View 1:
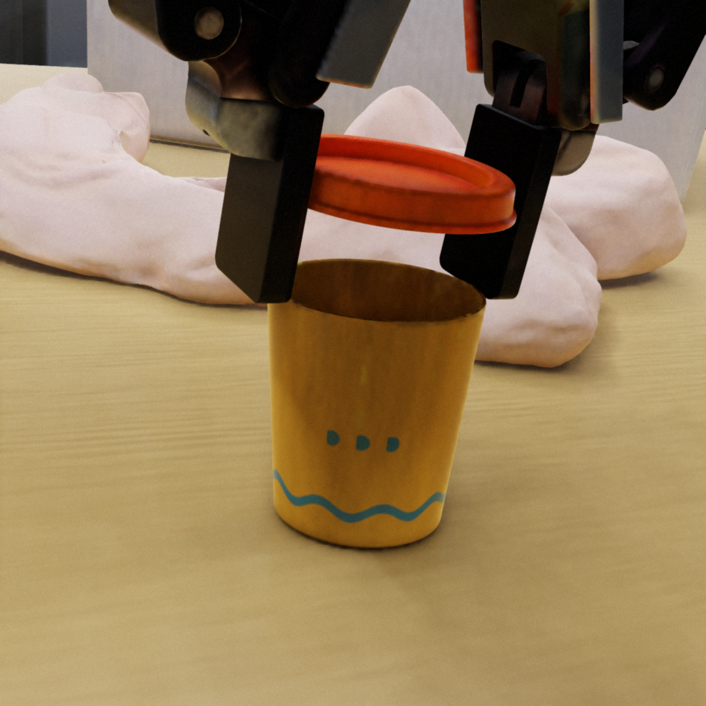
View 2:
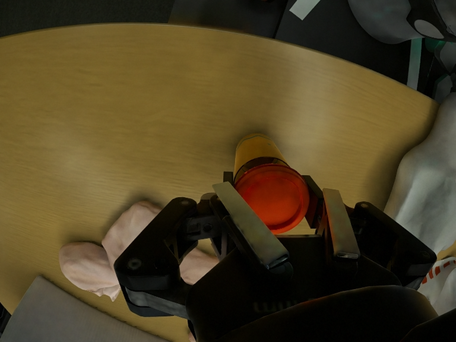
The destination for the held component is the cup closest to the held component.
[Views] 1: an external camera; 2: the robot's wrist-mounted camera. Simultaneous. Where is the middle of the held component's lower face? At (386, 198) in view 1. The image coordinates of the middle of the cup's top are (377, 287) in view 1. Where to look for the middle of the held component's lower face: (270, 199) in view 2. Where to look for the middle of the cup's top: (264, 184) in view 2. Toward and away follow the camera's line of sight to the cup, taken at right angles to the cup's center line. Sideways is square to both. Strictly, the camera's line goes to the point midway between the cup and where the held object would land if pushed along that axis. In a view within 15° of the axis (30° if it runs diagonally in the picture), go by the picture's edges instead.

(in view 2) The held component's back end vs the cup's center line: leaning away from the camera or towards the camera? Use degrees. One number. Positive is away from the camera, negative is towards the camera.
-3
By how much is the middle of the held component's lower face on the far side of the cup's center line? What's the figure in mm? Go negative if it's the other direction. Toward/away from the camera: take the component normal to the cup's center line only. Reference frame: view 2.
0.3
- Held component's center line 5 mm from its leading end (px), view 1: (390, 174)
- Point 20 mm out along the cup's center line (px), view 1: (387, 194)
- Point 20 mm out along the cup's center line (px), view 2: (270, 200)
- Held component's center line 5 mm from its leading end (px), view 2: (271, 203)
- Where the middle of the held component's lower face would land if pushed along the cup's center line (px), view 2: (264, 184)
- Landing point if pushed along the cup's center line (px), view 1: (376, 287)
